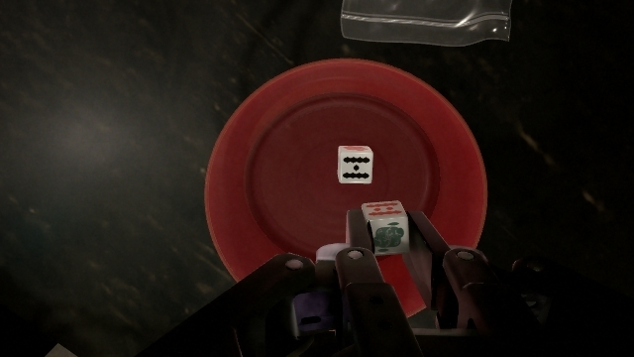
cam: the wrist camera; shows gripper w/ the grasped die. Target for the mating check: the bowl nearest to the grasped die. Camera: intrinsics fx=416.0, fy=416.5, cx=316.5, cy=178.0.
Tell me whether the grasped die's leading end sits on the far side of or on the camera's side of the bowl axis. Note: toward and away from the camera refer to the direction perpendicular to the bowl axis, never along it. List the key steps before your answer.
Leading end at (381, 219), bowl at (344, 206)
Gap along the axis ≈ 4.5 mm
Pushed straight in, it lands at (380, 215)
Its miss has a component of 19.0 px away from the camera
Scale that way ≈ 2.26 px/mm
Offset = 19.0 / 2.26 = 8.4 mm
So: Far side
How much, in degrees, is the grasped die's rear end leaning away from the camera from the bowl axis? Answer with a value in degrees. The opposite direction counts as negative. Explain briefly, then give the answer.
Leading end at (381, 219)
10 mm back along its center line: (385, 229)
If it were straight, that would be at (385, 227)
The difference has a component of 2.2 px away from the camera
At about 2.42 px/mm, that's 2.2 / 2.42 = 0.9 mm
Its rear end leans asin(0.9 / 10) = 5° that way, so its leading end points towards the camera
So: 5
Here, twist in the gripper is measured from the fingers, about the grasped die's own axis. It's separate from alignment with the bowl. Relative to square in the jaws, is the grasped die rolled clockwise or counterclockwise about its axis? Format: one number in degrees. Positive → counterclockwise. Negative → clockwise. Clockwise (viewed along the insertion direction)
8
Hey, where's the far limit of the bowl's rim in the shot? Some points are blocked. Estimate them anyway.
(381, 324)
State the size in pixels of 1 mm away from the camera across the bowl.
2.3
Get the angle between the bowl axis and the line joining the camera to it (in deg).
17 deg
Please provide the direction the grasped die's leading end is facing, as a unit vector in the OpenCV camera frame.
[-0.01, -0.32, 0.95]
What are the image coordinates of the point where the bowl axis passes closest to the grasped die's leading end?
(345, 209)
